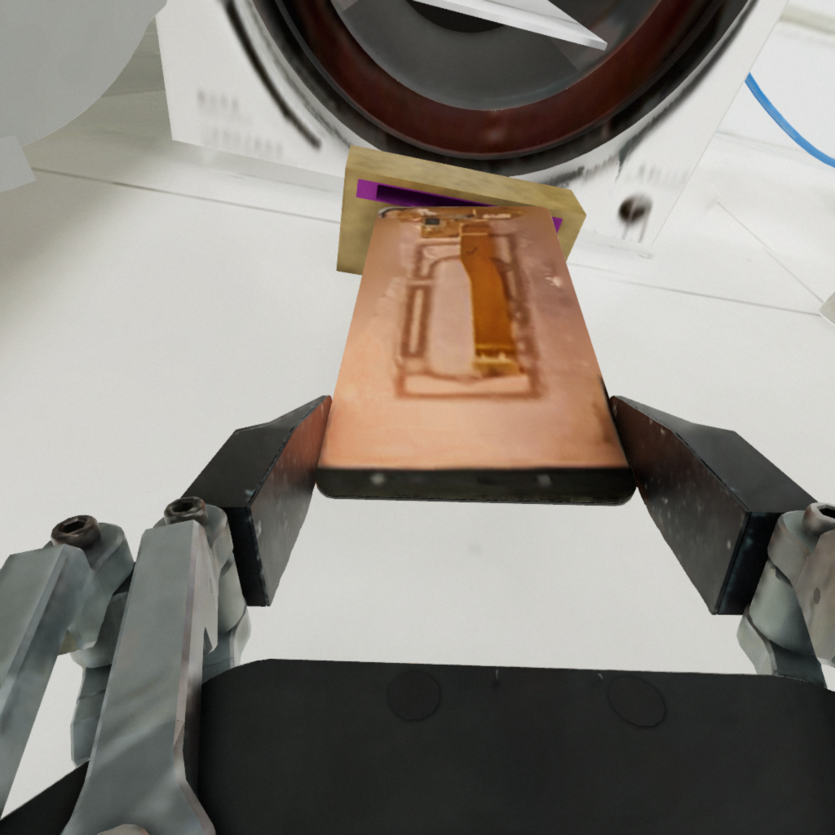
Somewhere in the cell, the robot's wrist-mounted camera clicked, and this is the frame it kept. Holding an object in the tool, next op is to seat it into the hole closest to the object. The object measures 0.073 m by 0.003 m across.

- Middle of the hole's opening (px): (461,208)
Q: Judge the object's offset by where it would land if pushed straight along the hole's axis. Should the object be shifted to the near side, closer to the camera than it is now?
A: No
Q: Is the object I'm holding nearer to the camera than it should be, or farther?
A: It's nearer than it should be.
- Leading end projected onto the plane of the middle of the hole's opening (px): (461,202)
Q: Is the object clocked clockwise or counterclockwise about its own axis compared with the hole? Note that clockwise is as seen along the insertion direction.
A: Counterclockwise
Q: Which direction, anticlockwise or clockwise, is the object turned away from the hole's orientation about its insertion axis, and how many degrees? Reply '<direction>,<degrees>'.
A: anticlockwise,12.5
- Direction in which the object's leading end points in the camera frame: [0.05, -0.72, 0.69]
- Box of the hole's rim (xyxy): [375, 184, 544, 230]
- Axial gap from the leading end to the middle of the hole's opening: 7.9 mm
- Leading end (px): (462,209)
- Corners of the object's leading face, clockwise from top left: (383,206), (543,205), (542,212), (383,213)
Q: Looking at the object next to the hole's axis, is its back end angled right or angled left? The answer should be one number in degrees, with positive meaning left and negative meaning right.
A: 3.9
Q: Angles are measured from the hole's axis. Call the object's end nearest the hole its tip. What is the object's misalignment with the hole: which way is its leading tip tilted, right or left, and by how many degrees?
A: Right, 3.9 degrees
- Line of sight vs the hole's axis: 23.1°
